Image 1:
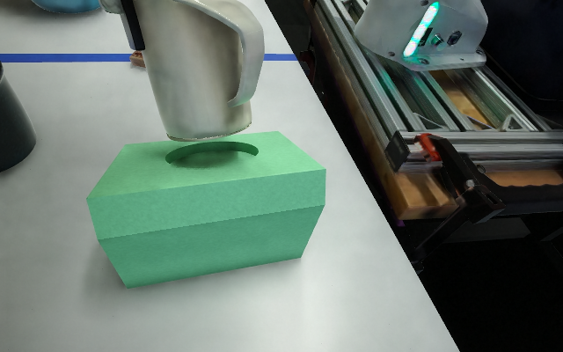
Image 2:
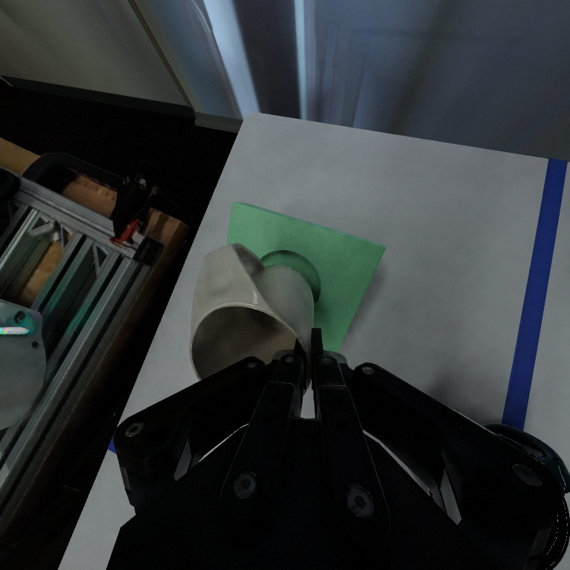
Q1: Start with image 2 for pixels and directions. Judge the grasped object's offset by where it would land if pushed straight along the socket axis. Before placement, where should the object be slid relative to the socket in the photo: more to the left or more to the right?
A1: It should be slid more to the right.
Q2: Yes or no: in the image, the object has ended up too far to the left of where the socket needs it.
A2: Yes
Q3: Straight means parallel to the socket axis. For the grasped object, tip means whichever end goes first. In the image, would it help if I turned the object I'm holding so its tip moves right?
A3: Yes
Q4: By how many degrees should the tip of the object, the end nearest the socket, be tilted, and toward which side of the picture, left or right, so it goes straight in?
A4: 6.0° to the right
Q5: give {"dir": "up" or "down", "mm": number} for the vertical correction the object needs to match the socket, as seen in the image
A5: {"dir": "up", "mm": 7.3}
